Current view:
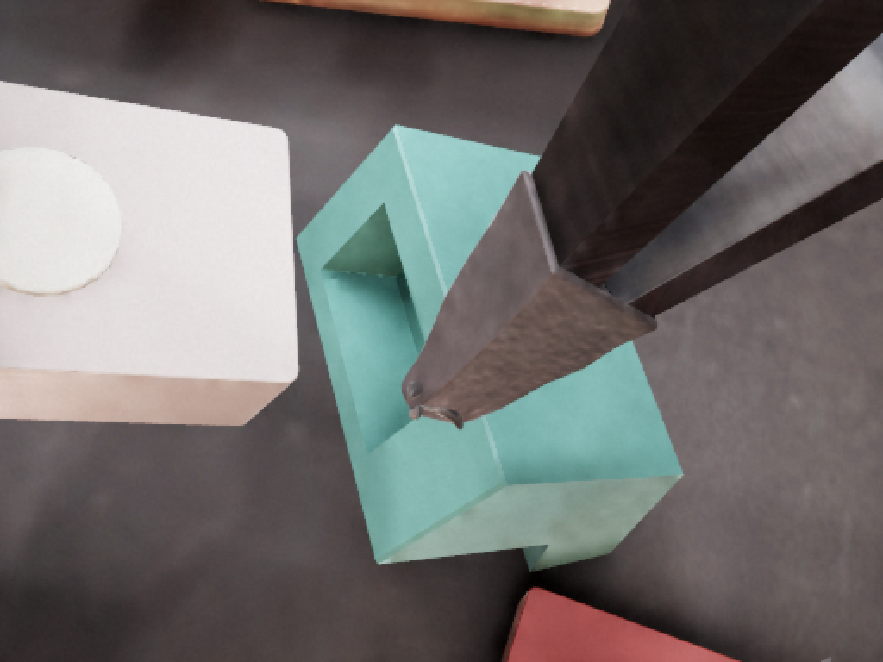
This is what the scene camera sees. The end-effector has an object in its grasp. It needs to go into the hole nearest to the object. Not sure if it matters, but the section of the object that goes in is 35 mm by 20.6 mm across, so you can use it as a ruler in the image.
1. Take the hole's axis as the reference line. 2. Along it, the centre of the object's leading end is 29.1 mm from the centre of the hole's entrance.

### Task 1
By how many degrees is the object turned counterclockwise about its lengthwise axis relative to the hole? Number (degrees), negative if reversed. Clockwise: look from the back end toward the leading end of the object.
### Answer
-10
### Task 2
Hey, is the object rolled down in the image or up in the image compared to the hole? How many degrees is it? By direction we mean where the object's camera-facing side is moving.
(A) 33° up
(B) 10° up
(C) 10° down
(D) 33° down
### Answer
C
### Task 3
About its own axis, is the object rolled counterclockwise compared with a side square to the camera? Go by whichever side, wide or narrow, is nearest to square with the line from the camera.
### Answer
Yes
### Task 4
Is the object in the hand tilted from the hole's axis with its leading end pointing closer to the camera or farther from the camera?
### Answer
Closer
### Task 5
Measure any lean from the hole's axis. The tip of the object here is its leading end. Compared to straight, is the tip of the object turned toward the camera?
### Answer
Yes
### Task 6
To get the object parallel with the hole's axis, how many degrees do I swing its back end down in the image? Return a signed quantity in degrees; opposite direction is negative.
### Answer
+1
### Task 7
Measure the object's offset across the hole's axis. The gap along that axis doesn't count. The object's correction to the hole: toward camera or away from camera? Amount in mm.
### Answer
Away from camera, 16 mm.
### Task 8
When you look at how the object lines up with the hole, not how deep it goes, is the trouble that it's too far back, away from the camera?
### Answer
No
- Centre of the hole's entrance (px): (375, 328)
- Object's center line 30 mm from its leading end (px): (29, 257)
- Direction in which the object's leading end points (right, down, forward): [0.89, 0.07, 0.45]
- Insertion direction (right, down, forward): [0.78, 0.05, 0.63]
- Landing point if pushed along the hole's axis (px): (437, 296)
